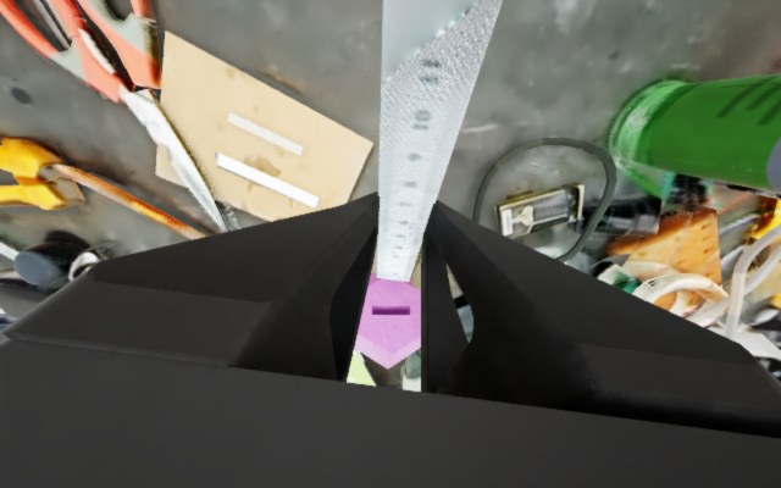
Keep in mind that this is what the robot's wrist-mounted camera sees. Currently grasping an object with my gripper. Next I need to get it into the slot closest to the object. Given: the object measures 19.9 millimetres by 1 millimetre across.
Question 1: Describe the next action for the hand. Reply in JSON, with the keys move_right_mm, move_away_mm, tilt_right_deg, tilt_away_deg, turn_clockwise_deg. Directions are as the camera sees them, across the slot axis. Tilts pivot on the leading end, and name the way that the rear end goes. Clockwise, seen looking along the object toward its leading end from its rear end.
{"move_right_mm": 2.7, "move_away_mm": -9.3, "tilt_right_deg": 0, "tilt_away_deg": 10, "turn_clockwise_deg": -7}
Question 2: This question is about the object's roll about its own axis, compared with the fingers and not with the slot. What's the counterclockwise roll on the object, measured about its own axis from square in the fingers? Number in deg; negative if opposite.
1
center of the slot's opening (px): (391, 310)
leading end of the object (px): (392, 279)
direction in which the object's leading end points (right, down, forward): [-0.06, 0.49, 0.87]
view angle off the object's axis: 21°
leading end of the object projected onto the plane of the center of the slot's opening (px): (389, 296)
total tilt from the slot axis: 10°
